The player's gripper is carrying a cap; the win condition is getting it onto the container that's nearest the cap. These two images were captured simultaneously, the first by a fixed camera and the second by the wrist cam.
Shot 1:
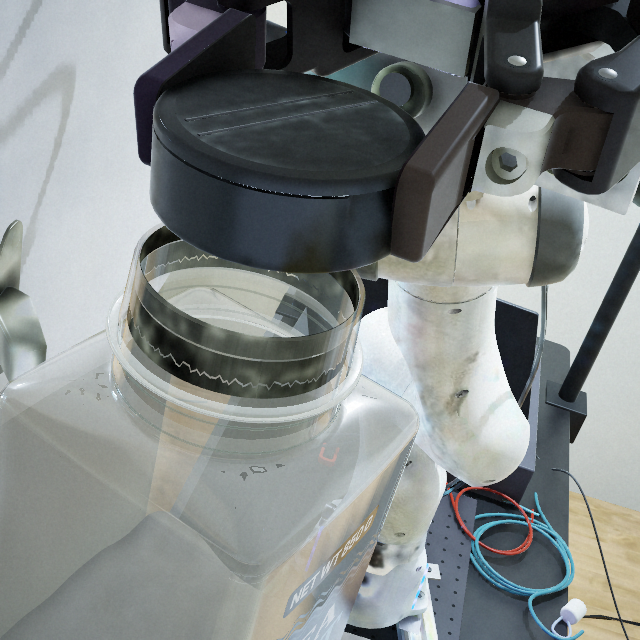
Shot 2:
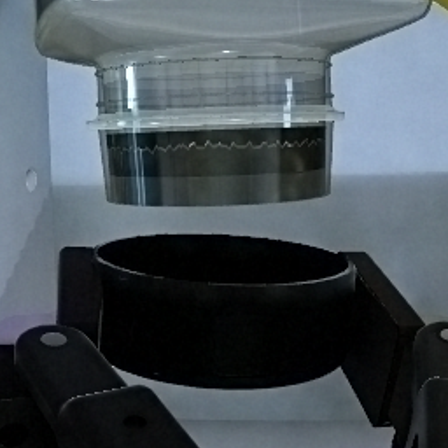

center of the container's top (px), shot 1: (251, 271)
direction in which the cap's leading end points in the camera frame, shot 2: [0.03, -1.00, -0.08]
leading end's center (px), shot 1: (281, 204)
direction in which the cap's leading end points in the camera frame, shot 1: [-0.14, 0.82, 0.56]
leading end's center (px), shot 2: (223, 255)
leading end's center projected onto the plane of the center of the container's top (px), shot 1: (271, 250)
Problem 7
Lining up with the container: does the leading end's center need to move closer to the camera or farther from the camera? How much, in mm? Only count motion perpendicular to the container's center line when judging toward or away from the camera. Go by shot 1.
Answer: 10.2 mm closer
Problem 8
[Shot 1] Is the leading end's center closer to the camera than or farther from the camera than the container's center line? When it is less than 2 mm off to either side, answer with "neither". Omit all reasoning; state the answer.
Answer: farther
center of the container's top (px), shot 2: (218, 196)
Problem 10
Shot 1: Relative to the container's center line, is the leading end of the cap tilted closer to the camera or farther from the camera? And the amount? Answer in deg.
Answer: 1.0° farther
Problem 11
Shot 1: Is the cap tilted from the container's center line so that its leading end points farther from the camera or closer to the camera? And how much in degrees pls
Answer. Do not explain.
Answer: 1.0° farther
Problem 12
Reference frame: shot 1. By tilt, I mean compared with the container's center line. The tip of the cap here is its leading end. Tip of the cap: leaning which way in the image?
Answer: Right
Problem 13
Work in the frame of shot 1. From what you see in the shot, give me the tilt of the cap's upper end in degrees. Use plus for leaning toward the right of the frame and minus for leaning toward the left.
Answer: -4.9°
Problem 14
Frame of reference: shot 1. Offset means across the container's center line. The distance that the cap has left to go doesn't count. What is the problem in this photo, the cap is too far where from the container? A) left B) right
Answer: B
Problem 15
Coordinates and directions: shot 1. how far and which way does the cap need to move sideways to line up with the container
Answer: 3.0 mm left
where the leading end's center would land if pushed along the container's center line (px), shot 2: (221, 200)
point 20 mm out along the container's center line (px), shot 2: (220, 287)
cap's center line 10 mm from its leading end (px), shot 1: (287, 161)
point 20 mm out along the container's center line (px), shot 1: (271, 185)
